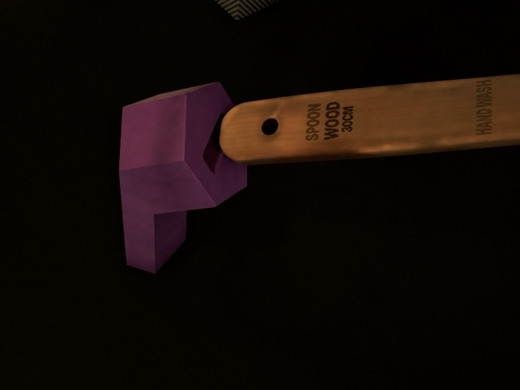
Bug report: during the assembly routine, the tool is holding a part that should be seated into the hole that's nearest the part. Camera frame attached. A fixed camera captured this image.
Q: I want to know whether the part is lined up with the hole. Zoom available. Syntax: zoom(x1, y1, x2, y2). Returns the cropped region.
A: zoom(140, 10, 430, 300)
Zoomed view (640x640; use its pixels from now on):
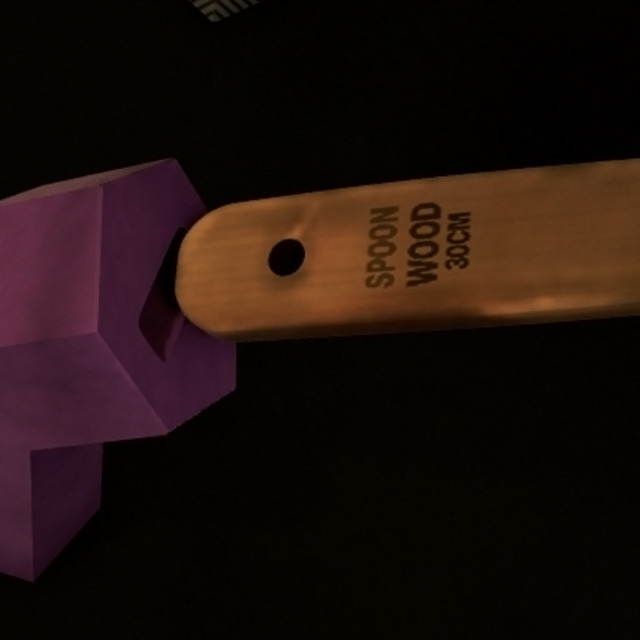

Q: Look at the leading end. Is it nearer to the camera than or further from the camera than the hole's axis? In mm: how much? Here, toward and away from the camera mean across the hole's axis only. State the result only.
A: 2 mm further

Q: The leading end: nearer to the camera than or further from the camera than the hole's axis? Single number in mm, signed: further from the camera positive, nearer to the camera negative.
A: 2

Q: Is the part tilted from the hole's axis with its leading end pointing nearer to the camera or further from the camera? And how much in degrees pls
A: 2.3° nearer

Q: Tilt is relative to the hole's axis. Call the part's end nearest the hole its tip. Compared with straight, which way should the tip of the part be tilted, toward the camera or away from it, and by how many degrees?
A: Away from the camera, 2.3°

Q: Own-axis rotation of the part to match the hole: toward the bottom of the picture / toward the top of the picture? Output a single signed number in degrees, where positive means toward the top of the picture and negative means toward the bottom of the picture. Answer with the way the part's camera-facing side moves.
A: 25.3

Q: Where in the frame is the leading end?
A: (184, 277)

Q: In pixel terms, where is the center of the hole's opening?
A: (172, 292)

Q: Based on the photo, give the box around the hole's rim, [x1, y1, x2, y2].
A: [139, 226, 204, 361]

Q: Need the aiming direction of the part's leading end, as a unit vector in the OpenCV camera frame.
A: [-0.89, 0.05, 0.45]

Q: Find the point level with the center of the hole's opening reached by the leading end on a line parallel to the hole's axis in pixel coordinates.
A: (177, 278)

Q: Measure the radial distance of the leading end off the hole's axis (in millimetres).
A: 3
